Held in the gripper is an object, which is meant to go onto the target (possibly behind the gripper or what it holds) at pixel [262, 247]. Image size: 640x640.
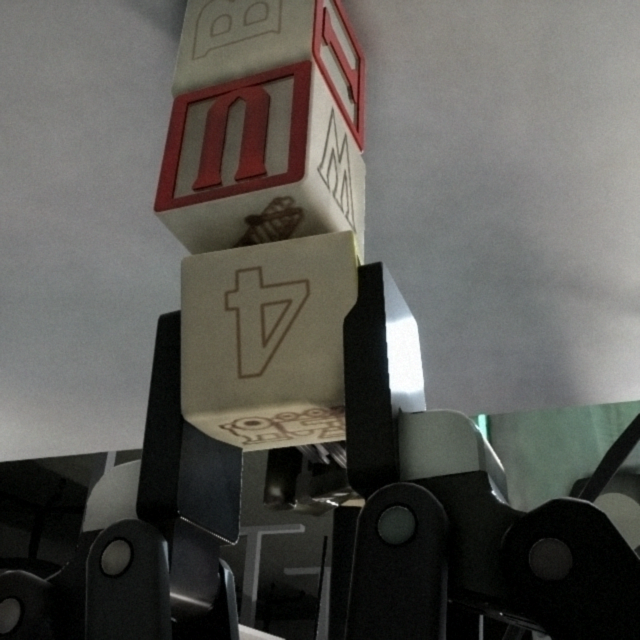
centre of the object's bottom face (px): [284, 274]
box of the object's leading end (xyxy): [179, 225, 374, 314]
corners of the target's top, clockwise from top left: [149, 215], [305, 181], [364, 277], [228, 299]
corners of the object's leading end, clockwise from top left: [179, 253], [352, 225], [374, 293], [229, 314]
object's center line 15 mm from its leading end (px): [288, 350]
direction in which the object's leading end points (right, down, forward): [-0.07, -0.92, 0.39]
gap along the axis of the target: 5.3 mm
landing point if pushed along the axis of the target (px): [286, 251]
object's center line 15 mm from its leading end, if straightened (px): [278, 347]
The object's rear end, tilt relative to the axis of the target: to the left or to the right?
right
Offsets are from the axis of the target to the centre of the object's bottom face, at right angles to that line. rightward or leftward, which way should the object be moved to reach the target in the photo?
leftward
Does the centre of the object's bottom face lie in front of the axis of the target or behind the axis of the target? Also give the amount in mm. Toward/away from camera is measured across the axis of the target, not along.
0.3 mm behind
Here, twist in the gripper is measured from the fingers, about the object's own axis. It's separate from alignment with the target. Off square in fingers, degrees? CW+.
+10°
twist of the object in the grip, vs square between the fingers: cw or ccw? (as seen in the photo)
cw
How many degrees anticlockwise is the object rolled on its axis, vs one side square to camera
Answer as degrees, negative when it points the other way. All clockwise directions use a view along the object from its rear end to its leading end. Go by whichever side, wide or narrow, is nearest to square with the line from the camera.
+12
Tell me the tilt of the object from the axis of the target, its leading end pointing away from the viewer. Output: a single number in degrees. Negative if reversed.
-6
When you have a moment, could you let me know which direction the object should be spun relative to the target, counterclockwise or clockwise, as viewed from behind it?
Counterclockwise
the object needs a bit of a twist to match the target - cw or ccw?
ccw
